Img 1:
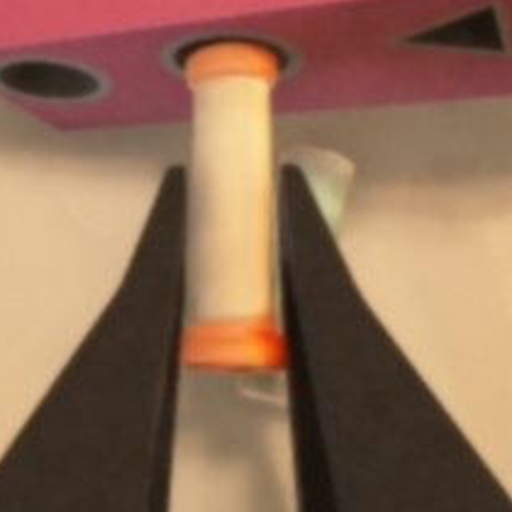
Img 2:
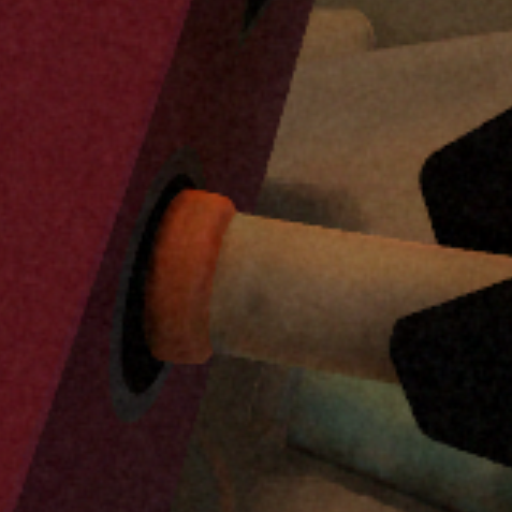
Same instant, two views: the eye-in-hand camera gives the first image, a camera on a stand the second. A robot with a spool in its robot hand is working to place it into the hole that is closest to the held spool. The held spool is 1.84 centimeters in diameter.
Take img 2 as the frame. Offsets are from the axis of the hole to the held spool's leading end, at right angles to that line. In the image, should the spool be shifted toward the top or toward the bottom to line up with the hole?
Toward the bottom

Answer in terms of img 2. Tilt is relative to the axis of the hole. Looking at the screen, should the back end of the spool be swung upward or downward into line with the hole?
downward

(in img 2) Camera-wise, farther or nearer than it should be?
Nearer

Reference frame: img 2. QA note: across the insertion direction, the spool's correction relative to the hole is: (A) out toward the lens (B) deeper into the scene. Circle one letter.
B

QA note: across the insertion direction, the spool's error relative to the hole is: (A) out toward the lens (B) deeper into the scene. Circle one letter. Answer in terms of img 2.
A
